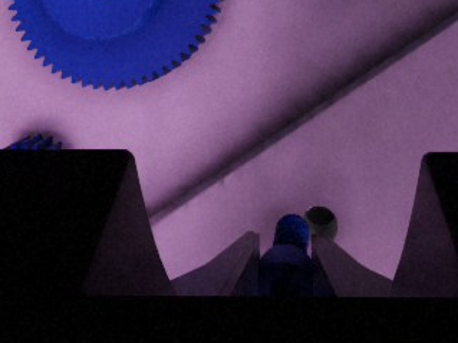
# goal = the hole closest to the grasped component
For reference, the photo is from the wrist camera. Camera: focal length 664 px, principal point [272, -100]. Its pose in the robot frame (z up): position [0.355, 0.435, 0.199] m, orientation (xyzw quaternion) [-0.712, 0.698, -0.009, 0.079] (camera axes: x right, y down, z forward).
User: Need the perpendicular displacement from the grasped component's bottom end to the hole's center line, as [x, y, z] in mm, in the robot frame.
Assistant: [-0.9, -6.3, 0.0]
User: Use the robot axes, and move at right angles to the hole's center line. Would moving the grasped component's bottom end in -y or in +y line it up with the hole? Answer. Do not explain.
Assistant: -y
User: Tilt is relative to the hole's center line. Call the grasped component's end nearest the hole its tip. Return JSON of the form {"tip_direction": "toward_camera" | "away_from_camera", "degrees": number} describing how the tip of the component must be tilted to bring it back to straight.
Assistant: {"tip_direction": "away_from_camera", "degrees": 6}
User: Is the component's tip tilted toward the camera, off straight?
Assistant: Yes.
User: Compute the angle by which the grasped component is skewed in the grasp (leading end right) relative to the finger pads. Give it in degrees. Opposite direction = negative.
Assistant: 5
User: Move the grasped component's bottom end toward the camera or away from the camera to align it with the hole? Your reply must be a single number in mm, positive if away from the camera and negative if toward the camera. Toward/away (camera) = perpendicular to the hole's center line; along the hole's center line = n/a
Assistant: 0.1
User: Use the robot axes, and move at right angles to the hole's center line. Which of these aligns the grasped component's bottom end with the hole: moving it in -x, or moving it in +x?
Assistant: -x
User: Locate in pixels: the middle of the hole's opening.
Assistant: [319, 225]
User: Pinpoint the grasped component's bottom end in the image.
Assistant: [292, 230]
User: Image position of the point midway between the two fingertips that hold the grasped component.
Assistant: [282, 249]
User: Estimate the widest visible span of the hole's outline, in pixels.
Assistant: 38 px
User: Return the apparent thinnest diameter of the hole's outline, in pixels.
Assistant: 35 px
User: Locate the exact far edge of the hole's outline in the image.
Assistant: [316, 244]
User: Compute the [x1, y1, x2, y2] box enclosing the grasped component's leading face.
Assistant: [275, 213, 309, 247]
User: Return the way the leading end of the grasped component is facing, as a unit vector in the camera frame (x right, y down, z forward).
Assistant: [0.10, 0.03, 0.99]
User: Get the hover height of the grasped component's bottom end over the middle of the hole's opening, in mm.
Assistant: 6.9 mm
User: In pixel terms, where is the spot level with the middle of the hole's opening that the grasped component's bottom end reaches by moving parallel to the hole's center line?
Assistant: [294, 220]
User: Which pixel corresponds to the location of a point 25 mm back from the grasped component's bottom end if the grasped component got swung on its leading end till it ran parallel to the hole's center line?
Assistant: [284, 273]
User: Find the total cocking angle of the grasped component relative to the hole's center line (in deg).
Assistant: 6 deg
